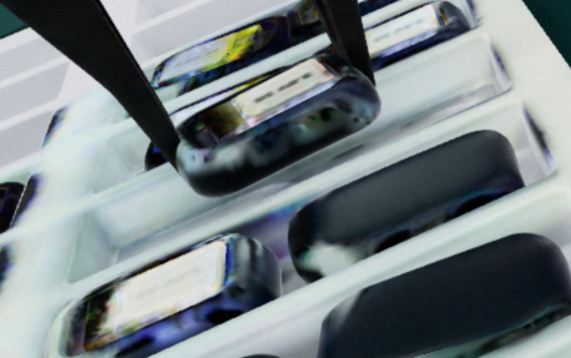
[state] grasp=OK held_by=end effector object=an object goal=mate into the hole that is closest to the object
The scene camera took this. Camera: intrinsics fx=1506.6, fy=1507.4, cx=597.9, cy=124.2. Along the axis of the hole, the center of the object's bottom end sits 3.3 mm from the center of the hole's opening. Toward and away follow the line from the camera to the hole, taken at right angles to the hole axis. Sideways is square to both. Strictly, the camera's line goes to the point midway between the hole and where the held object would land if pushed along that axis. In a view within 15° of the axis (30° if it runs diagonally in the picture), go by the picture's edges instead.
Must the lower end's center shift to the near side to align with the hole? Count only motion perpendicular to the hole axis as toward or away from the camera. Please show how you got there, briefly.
Lower end at (284, 145), hole at (288, 150)
Gap along the axis ≈ 3.3 mm
Pushed straight in, it lands at (289, 156)
Its miss has a component of 4.9 px to the near side
Scale that way ≈ 1.3 px/mm
Offset = 4.9 / 1.3 = 3.8 mm
=> no

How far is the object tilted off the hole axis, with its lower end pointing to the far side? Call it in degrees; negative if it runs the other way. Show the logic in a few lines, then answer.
If it were straight, the object would be seen about 71° from end-on
It's seen about 72° from end-on
Its top leans 72 - 71 = 1° to the far side, so its lower end points to the near side
=> -1
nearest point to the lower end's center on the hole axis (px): (283, 140)
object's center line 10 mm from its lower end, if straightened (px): (267, 111)
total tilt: 1 deg
